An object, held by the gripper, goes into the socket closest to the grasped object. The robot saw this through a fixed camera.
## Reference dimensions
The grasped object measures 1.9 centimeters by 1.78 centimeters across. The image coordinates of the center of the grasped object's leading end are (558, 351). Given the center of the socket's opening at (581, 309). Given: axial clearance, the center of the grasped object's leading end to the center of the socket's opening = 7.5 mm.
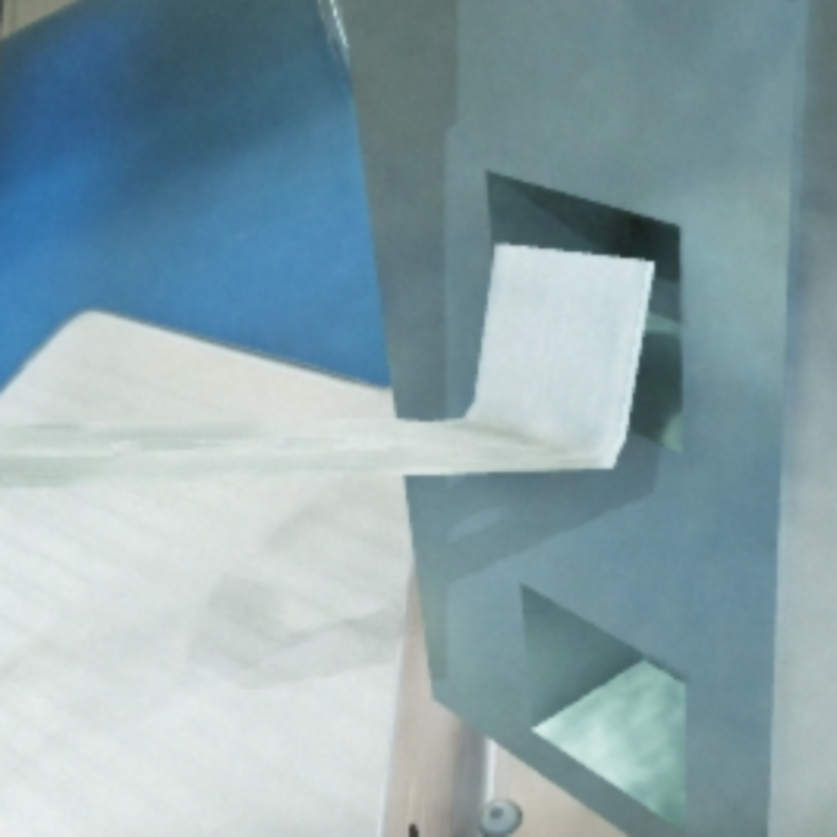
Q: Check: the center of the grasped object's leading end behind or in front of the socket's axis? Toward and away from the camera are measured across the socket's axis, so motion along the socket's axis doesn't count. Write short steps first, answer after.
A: Leading end at (558, 351), socket at (581, 309)
Gap along the axis ≈ 7.5 mm
Pushed straight in, it lands at (619, 319)
Its miss has a component of 28.2 px toward the viewer
Scale that way ≈ 6.97 px/mm
Offset = 28.2 / 6.97 = 4.0 mm
Answer: in front
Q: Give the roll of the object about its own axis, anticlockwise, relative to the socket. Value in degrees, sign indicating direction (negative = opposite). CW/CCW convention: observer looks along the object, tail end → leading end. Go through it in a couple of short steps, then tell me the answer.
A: Across its leading end, its midline runs from (544, 447) to (573, 252)
Matched to the socket, that would run from (533, 442) to (585, 255)
So it's rolled about 9° anticlockwise
Answer: +9
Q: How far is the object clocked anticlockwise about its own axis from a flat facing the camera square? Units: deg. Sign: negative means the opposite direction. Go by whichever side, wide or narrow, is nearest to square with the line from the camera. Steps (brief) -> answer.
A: Across its leading end, its midline runs from (544, 447) to (573, 252)
Square to the camera, that would run from (553, 448) to (564, 252)
So it's rolled about 7° clockwise
Answer: -7
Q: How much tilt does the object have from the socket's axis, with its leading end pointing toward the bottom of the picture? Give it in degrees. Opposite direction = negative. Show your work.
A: Leading end at (558, 351)
50 mm back along its center line: (69, 344)
If it were straight, that would be at (99, 597)
The difference has a component of 230.5 px toward the top of the picture
At about 12.65 px/mm, that's 230.5 / 12.65 = 18.2 mm
Its tail end leans asin(18.2 / 50) = 21° that way, so its leading end points toward the bottom of the picture
Answer: +21
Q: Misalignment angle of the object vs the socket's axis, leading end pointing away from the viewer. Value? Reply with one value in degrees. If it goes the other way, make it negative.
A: +12
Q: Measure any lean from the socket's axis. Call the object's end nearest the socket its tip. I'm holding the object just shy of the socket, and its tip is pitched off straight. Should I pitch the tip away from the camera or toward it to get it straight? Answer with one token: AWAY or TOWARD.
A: TOWARD
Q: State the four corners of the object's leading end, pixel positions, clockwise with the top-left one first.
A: (502, 244), (654, 261), (620, 467), (476, 428)
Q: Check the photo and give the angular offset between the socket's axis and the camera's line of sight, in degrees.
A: 52
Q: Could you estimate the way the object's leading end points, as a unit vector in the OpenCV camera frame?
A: [0.89, -0.06, 0.46]
